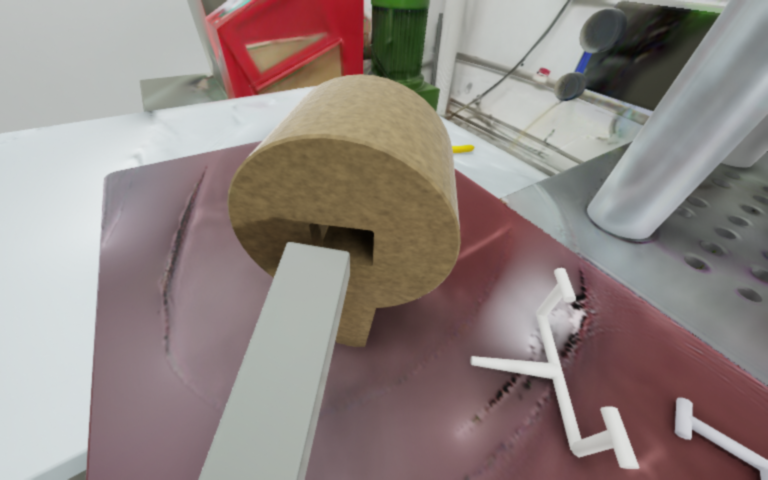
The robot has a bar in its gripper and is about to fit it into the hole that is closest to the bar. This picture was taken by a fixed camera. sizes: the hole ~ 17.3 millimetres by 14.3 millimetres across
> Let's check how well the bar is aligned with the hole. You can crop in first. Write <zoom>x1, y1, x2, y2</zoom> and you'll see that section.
<zoom>160, 140, 490, 470</zoom>
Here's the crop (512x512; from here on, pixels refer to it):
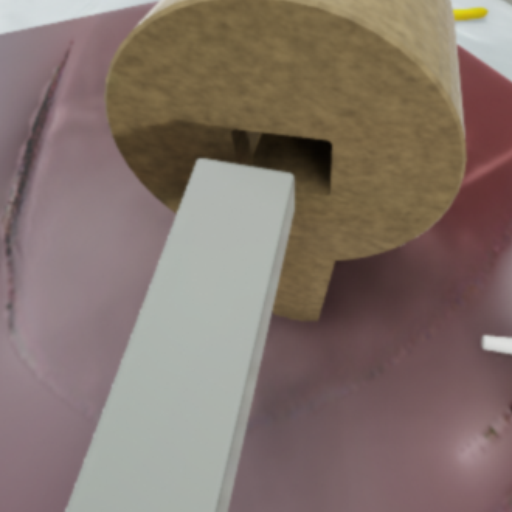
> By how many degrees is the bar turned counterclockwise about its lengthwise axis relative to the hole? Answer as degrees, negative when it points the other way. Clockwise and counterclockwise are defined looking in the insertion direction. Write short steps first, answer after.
Across its leading end, its midline runs from (203,174) to (295,190)
Matched to the hole, that would run from (204,176) to (295,188)
So it's rolled about 5° clockwise
Answer: -5
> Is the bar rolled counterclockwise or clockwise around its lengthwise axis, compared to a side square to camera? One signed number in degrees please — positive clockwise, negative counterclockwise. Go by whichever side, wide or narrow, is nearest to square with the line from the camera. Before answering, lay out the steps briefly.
Across its leading end, its midline runs from (203,174) to (295,190)
Square to the camera, that would run from (203,170) to (294,194)
So it's rolled about 12° counterclockwise
Answer: -12
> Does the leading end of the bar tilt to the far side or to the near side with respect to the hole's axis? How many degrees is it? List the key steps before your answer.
If it were straight, the bar would be seen about 52° from end-on
It's seen about 64° from end-on
Its rear end leans 64 - 52 = 12° to the far side, so its leading end points to the near side
Answer: Near side, 12°
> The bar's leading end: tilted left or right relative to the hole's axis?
Left
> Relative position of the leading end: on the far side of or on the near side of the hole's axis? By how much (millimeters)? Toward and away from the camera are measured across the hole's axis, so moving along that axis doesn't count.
Near side, 2.2 mm
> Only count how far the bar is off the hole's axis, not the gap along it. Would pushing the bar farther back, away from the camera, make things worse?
No
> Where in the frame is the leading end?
(249,182)
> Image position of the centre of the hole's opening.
(283,164)
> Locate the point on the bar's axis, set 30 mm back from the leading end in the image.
(189,389)
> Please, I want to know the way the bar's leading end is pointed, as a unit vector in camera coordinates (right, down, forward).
[0.14, -0.84, 0.53]
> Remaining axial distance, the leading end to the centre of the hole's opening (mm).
8.0 mm
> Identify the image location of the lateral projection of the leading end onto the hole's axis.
(272,198)
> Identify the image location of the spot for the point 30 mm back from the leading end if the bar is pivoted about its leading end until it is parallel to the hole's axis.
(176,377)
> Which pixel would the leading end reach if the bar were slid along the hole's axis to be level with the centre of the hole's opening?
(262,148)
